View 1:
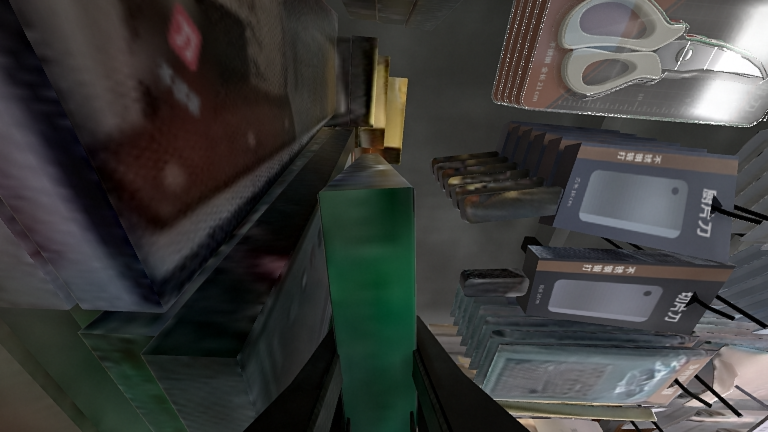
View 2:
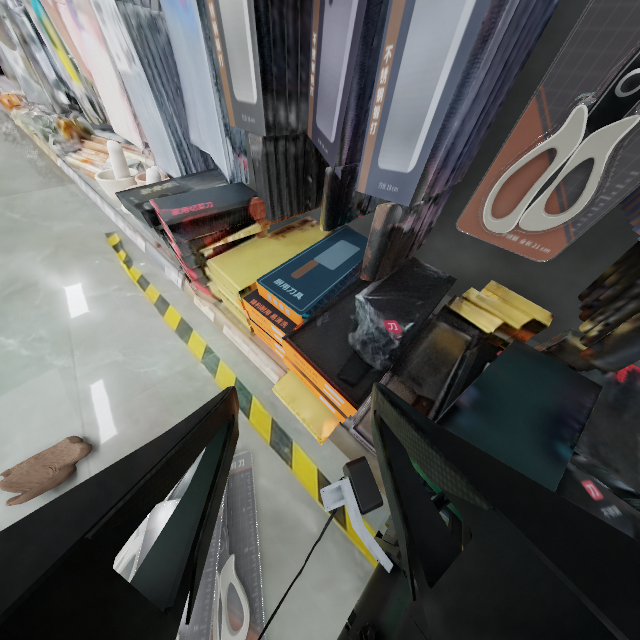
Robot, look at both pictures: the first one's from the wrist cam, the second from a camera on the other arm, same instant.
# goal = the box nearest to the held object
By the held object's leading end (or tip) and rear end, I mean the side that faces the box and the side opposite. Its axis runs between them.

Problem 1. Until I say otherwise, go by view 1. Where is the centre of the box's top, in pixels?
(338, 228)
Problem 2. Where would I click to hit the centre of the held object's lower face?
(360, 229)
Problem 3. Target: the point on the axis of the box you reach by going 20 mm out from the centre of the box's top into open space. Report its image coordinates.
(362, 230)
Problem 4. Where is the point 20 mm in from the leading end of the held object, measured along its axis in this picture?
(384, 228)
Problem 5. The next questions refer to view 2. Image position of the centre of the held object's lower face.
(505, 420)
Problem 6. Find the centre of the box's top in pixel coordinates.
(496, 422)
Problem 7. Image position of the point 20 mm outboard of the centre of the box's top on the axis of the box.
(507, 420)
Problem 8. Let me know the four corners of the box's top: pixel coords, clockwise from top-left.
(484, 337), (553, 376), (519, 588), (416, 489)
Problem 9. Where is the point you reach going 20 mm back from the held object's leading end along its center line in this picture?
(516, 415)
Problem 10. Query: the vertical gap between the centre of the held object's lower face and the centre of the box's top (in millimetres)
18 mm
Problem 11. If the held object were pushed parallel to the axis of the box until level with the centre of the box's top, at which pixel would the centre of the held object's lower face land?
(495, 423)
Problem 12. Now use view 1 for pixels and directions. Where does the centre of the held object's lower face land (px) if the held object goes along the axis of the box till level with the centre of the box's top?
(338, 228)
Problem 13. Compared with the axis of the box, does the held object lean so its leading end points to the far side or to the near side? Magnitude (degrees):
far side, 1°
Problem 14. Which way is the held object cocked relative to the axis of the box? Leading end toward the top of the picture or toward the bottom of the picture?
down
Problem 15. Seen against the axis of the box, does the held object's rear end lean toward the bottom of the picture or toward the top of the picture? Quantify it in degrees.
up, 7°
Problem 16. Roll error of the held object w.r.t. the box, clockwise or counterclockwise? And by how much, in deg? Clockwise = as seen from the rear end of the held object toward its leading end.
clockwise, 13°
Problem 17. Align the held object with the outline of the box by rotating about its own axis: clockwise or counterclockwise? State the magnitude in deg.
counterclockwise, 13°
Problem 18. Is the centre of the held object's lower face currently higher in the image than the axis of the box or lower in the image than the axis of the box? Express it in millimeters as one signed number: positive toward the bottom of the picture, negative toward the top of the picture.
0
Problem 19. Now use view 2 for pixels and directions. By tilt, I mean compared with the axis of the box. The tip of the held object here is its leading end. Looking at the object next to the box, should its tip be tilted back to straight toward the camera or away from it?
Its tip should be tilted back toward the camera.
